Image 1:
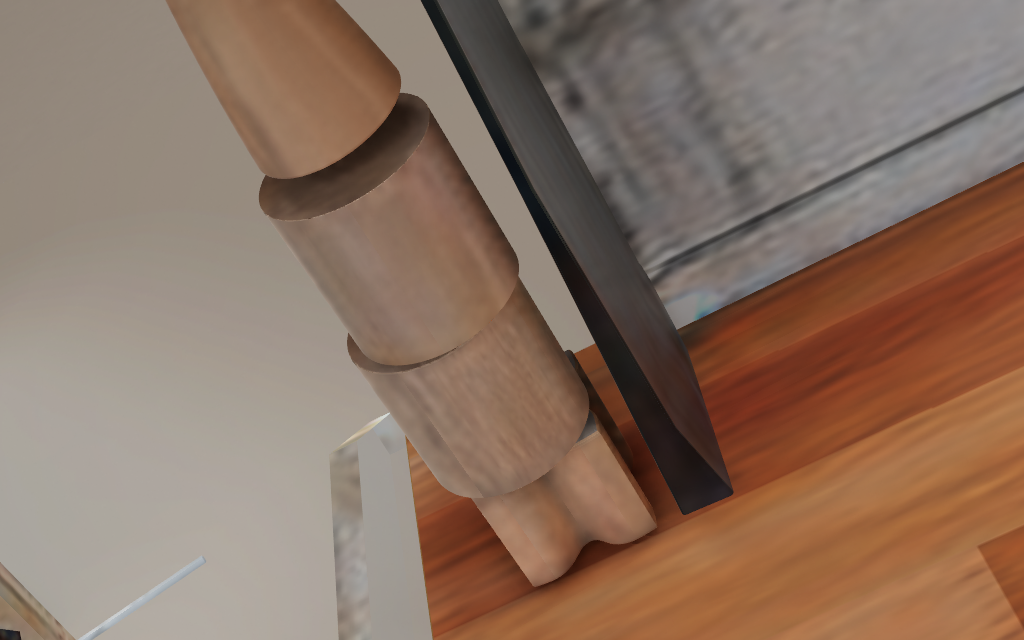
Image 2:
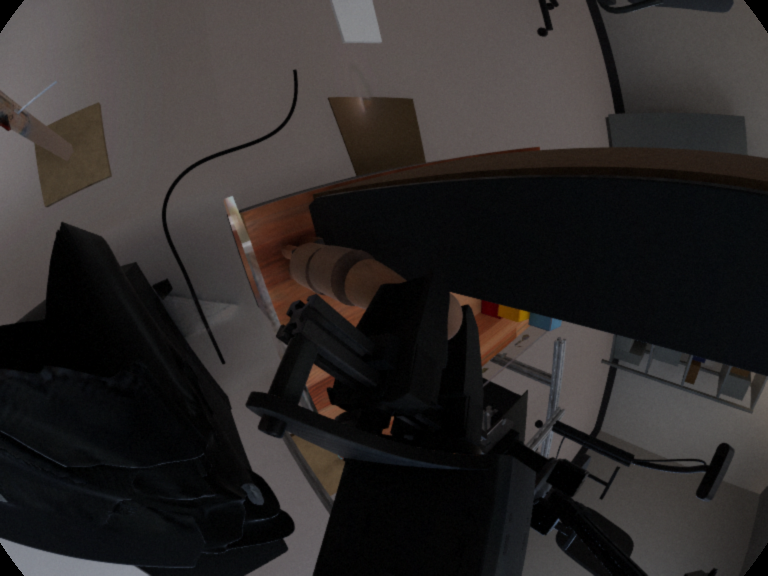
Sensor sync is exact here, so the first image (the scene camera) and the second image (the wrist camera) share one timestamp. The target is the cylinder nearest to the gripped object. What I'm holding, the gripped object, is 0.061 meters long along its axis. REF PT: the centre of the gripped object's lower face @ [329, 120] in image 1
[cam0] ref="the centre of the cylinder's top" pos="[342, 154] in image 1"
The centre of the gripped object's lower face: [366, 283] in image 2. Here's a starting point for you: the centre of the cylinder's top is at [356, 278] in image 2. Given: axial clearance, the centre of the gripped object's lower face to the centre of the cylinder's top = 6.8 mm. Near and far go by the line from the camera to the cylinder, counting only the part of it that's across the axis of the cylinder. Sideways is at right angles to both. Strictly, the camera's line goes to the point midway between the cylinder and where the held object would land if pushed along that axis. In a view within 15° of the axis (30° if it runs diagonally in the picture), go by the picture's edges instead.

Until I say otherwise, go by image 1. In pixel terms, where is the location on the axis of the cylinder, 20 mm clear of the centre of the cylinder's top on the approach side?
[271, 45]
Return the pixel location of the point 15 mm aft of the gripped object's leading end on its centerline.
[270, 40]
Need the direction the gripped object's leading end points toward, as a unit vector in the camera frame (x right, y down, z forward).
[0.47, 0.66, 0.59]
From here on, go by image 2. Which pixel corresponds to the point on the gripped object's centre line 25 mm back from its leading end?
[395, 297]
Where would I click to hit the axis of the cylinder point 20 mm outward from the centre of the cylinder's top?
[377, 285]
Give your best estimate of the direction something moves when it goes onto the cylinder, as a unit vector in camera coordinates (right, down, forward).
[-0.56, -0.19, 0.81]
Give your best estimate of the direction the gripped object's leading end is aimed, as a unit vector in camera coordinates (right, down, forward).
[-0.53, -0.25, 0.81]
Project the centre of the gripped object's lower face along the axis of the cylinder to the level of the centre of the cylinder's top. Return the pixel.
[359, 280]
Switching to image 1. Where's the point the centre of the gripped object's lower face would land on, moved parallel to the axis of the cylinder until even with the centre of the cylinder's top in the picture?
[352, 156]
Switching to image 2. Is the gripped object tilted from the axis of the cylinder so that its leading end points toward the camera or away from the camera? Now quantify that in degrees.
0.6° away
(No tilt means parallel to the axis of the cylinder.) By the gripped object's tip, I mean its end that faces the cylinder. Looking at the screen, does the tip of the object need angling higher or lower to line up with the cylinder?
Lower
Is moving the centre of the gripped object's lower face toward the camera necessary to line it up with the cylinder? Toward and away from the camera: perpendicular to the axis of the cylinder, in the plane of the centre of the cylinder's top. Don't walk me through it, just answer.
Yes
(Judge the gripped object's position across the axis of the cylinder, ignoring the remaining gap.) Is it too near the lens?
No
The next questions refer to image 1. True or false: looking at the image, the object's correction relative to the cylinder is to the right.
False
